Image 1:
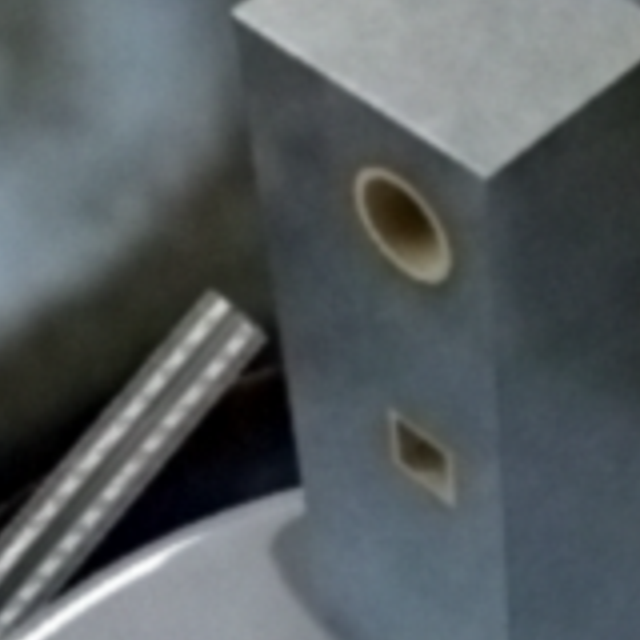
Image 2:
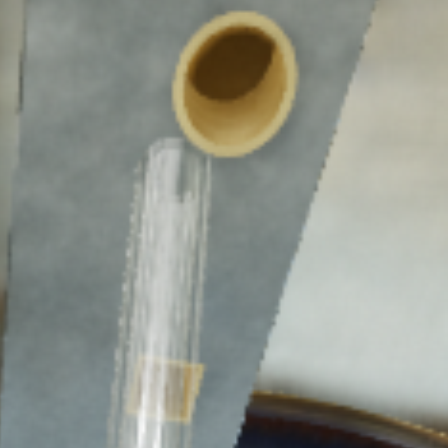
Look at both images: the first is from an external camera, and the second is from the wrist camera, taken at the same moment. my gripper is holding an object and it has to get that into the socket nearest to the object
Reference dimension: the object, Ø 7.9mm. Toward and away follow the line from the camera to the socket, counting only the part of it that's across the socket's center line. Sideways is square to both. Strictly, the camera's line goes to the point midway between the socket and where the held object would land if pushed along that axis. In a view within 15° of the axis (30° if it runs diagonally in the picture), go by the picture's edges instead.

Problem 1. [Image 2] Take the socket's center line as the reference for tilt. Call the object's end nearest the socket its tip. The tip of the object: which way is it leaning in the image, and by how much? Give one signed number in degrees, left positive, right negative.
-7°
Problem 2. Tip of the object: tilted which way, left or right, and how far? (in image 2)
7° to the right
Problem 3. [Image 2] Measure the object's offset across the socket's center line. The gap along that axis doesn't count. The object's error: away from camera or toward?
Away from the camera.
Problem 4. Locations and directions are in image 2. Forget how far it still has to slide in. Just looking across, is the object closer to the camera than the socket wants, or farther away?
farther away
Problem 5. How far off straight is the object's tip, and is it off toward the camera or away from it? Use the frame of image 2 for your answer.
21°, toward the camera
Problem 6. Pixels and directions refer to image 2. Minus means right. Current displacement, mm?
7 mm
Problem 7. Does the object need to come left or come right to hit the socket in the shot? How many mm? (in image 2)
Right, 7 mm
